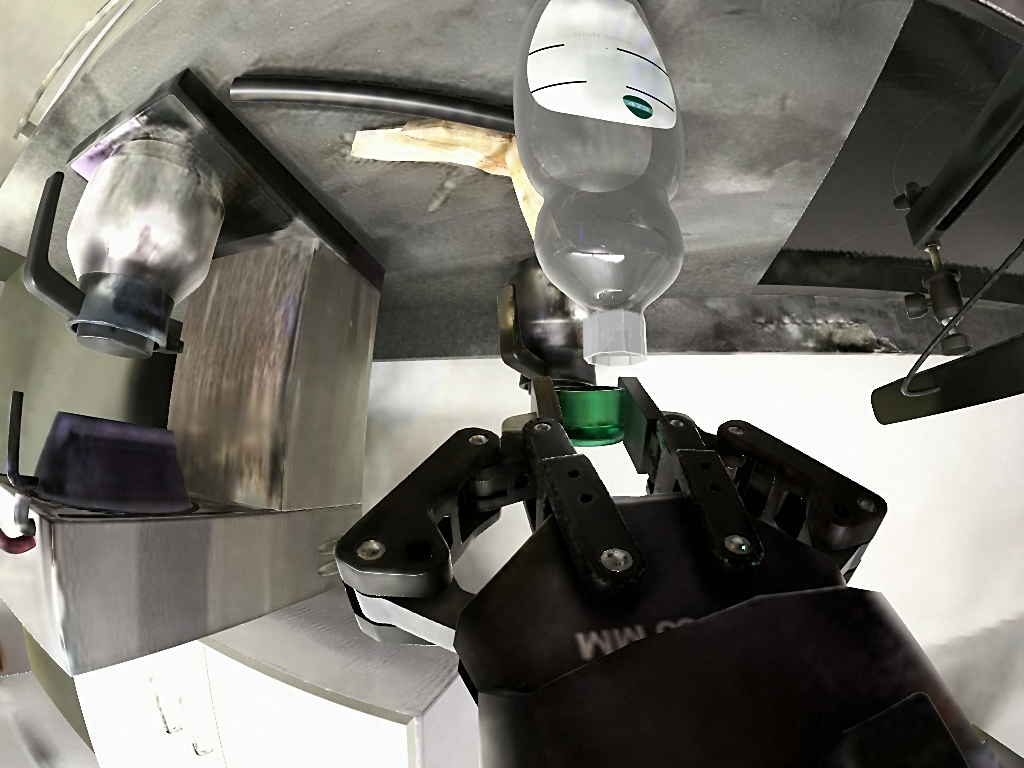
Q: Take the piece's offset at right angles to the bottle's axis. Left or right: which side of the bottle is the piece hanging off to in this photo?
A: left
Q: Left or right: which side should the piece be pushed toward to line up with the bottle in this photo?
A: right
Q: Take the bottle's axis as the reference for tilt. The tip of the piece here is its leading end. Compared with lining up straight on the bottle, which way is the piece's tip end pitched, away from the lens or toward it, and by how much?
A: Toward the lens, 14°
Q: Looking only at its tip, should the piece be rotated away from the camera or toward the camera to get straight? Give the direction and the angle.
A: Away from the camera, 14°
